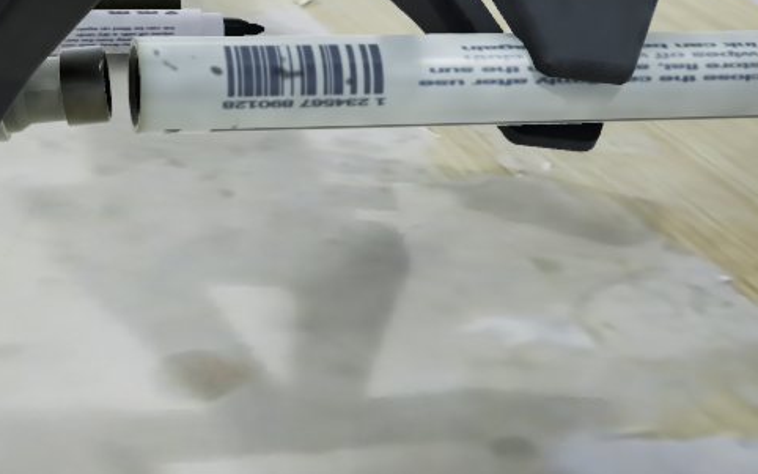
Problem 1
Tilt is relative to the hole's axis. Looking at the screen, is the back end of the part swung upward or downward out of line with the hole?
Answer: downward

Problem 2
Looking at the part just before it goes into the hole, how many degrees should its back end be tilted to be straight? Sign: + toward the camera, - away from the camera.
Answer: +11°

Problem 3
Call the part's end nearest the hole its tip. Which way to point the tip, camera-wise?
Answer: Away from the camera.

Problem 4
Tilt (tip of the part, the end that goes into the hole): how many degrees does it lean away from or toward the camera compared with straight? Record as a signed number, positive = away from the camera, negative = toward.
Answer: -11°
